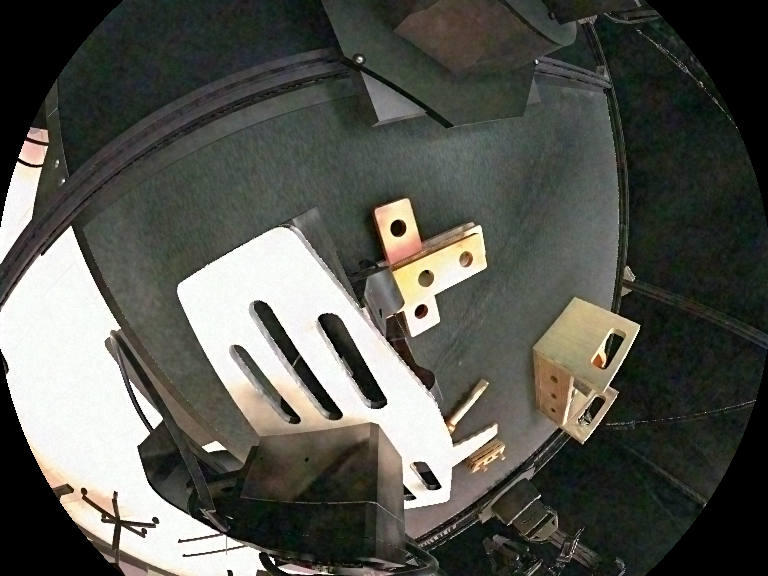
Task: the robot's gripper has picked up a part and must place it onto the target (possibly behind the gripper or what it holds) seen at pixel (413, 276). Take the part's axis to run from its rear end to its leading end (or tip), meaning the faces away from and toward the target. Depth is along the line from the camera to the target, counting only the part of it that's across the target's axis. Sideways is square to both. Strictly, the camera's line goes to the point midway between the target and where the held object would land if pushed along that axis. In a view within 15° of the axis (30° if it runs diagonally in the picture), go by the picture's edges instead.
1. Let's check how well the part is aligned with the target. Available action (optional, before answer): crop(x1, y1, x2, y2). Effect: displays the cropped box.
crop(240, 110, 550, 420)
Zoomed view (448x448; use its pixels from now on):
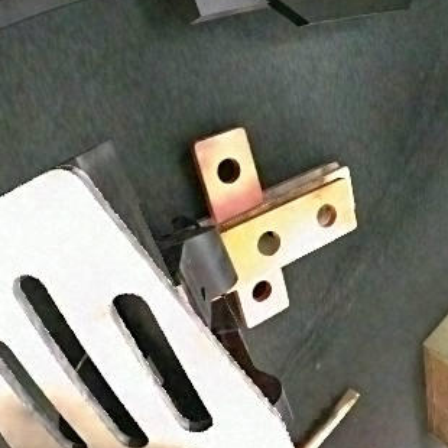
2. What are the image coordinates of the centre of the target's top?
[250, 239]
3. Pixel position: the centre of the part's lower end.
[263, 240]
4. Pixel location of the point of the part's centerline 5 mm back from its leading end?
[268, 243]
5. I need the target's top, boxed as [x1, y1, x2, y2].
[105, 164, 356, 331]
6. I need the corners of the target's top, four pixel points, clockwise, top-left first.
[105, 281], [348, 164], [356, 209], [130, 331]
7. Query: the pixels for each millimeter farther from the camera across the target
1.6
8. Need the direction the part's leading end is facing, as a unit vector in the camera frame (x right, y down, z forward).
[-0.32, -0.27, 0.91]
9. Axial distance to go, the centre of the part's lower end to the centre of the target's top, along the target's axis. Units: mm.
7 mm
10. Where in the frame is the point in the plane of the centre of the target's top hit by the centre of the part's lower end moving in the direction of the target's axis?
[256, 237]
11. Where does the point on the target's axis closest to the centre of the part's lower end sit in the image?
[257, 243]
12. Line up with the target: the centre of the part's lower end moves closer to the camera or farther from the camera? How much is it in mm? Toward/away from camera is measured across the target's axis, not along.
3 mm closer
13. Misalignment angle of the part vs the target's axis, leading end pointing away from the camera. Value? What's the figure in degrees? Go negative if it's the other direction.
5.8
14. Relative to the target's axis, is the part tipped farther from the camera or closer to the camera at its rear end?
closer
